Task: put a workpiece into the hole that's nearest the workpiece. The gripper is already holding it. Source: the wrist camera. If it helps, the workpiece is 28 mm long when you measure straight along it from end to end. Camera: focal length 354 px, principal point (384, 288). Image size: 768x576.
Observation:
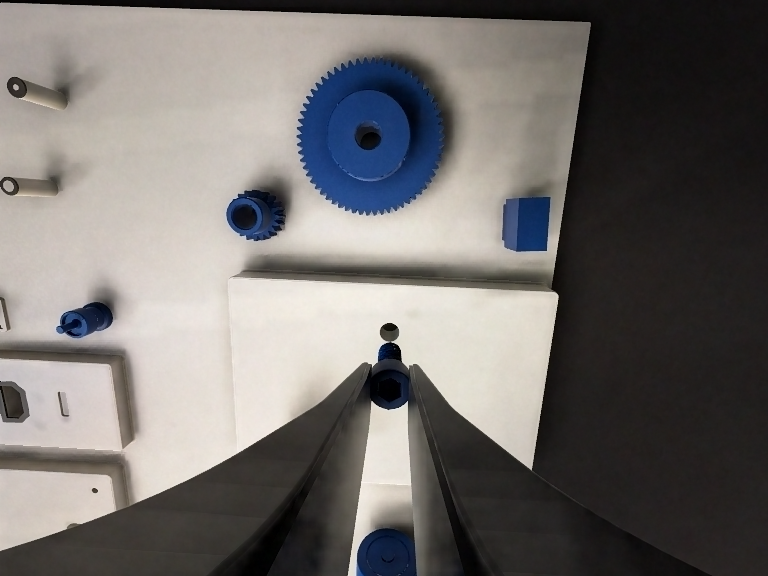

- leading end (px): (389, 352)
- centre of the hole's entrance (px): (389, 332)
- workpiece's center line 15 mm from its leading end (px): (389, 370)
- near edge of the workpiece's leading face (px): (390, 341)
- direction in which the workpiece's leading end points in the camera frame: [0.02, -0.21, 0.98]
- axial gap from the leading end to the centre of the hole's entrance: 33.9 mm
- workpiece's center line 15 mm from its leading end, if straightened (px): (389, 370)
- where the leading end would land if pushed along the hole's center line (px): (390, 323)
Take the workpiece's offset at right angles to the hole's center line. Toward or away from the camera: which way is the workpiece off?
Toward the camera
